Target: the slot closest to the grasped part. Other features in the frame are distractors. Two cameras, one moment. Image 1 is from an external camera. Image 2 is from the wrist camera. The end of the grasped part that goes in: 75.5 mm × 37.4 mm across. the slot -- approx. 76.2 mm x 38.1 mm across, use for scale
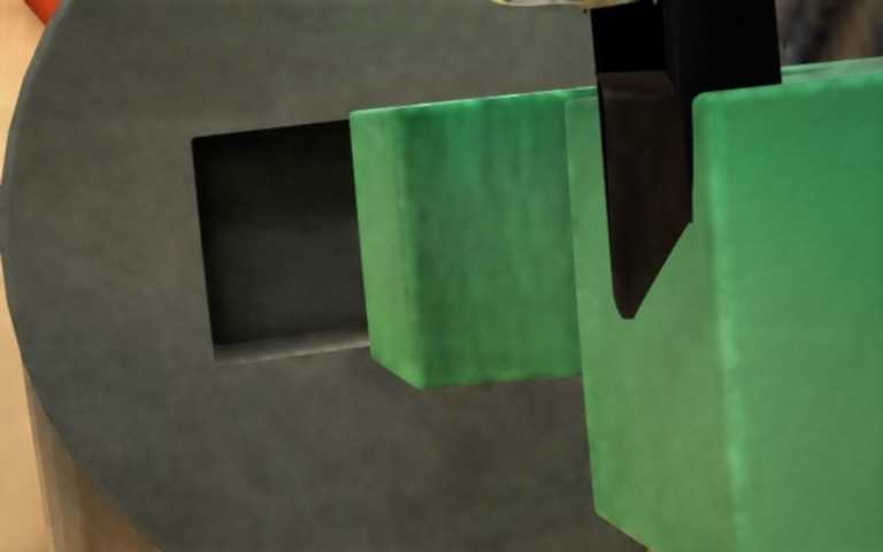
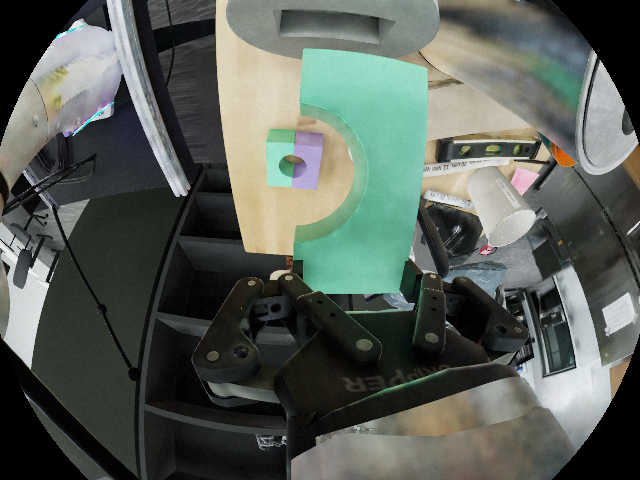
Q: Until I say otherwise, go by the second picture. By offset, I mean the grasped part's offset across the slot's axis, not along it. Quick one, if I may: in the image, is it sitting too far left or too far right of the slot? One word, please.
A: right

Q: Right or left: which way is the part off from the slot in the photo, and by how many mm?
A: Right, 20.2 mm
